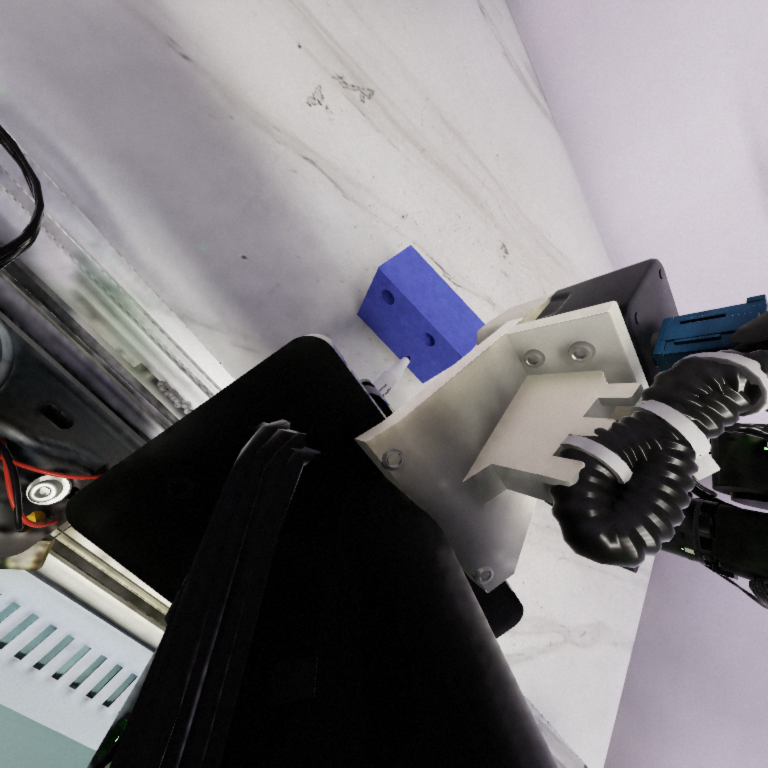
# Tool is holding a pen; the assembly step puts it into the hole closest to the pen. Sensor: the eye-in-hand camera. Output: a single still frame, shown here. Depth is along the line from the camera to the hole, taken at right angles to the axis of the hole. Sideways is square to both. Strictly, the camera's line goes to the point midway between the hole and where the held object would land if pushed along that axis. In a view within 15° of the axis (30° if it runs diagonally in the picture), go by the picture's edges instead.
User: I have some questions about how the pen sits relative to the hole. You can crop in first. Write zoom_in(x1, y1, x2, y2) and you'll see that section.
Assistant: zoom_in(360, 330, 460, 430)
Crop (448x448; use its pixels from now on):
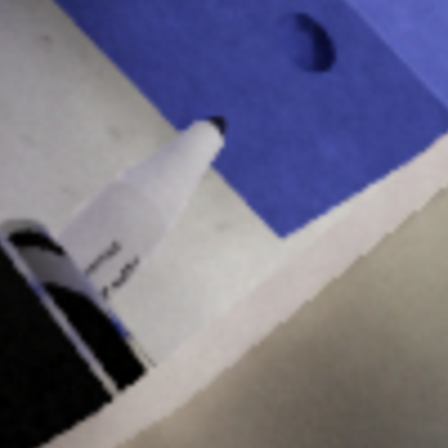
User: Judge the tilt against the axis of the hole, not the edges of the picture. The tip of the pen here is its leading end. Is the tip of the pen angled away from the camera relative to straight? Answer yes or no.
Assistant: yes
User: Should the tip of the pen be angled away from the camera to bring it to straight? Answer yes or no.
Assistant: no
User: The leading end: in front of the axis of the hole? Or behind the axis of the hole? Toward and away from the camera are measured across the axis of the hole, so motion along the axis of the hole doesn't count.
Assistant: Behind
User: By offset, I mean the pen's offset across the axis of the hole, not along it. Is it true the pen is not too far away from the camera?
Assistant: No
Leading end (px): [224, 118]
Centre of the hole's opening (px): [304, 42]
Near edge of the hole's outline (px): [321, 26]
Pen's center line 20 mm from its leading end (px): [157, 187]
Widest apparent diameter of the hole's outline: 73 px
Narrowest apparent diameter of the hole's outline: 47 px
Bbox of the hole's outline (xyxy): [274, 11, 335, 73]
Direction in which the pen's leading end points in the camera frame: [0.58, -0.61, 0.54]
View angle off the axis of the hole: 52 degrees
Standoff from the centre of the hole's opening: 2.14 cm
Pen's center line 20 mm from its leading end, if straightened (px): [149, 191]
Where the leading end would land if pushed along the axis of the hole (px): [297, 47]
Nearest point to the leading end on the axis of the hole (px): [230, 114]
